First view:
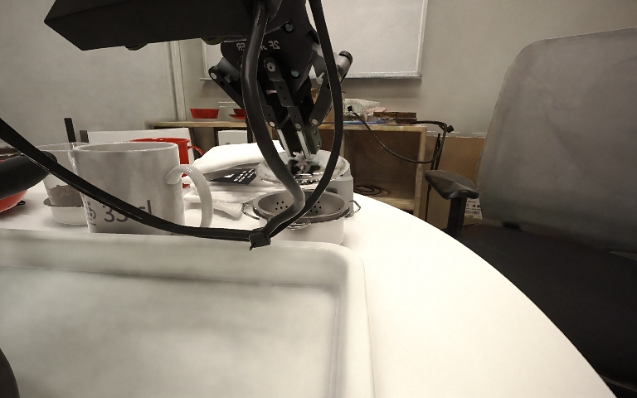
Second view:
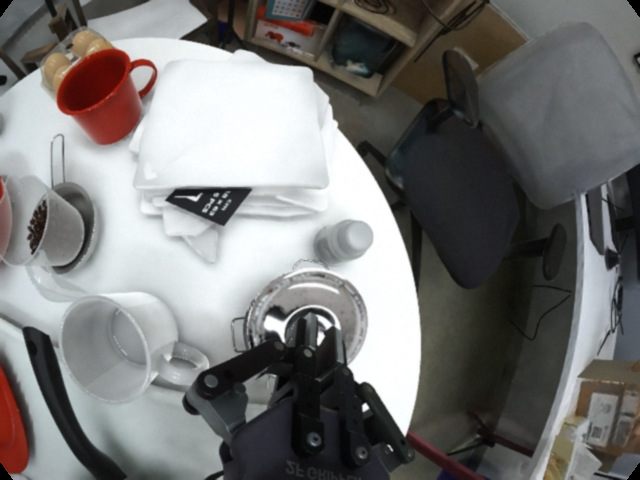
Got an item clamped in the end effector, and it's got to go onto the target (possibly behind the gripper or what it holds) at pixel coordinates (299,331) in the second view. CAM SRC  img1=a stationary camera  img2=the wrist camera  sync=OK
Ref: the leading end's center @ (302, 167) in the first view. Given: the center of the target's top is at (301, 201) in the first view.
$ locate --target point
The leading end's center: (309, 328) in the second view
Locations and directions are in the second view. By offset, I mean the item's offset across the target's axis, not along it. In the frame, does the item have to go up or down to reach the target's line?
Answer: It has to go down in the frame.
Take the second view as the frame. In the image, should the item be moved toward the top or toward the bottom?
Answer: Bottom
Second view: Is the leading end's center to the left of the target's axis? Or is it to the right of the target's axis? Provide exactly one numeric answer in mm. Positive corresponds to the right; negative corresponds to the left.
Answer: 1
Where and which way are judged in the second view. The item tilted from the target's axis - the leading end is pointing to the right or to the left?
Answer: right
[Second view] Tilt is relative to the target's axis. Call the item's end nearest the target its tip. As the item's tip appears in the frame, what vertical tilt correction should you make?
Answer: Tip tilted down
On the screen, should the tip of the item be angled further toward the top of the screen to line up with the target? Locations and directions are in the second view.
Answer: No
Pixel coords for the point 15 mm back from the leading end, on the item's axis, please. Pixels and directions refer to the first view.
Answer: (301, 153)
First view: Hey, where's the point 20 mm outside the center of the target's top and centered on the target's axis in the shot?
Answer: (301, 182)
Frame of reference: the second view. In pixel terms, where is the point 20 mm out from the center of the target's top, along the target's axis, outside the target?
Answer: (304, 335)
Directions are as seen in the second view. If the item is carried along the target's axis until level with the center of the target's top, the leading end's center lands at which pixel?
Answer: (299, 322)
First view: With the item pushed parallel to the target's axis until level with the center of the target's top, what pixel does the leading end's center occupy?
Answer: (302, 199)
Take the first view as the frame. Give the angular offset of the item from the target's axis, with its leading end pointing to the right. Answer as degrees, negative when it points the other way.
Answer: 4
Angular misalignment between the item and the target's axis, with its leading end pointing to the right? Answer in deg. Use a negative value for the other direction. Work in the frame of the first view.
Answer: 4
